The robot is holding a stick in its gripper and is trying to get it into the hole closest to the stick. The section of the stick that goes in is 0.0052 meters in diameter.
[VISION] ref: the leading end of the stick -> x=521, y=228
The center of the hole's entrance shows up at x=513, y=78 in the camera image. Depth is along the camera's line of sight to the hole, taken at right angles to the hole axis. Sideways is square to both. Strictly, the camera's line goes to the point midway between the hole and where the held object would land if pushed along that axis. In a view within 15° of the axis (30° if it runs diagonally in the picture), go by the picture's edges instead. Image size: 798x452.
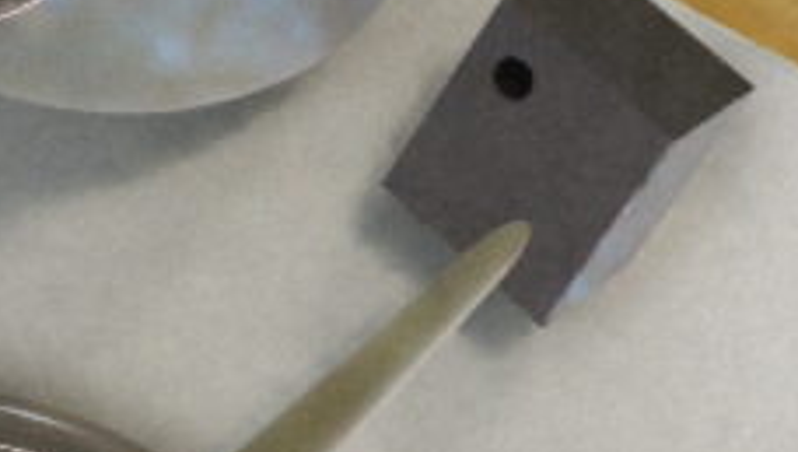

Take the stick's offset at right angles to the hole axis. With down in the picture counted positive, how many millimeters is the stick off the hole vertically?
18.4 mm
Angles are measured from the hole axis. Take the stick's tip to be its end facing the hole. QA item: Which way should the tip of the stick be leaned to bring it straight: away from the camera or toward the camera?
The tip should be leaned 21° toward the camera.
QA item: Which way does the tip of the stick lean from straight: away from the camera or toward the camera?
The tip leans 21° away from the camera.
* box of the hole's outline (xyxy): [493, 57, 533, 100]
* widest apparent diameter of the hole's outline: 45 px
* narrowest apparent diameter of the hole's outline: 38 px
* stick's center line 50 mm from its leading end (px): x=447, y=300
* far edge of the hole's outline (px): x=496, y=89
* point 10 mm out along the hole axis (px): x=479, y=97
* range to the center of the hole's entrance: 32.9 cm
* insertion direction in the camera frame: [0.40, -0.19, 0.90]
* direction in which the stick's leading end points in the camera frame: [0.09, -0.03, 1.00]
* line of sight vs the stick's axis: 14 degrees
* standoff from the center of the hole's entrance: 13.4 mm
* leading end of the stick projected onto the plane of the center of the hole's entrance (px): x=566, y=199
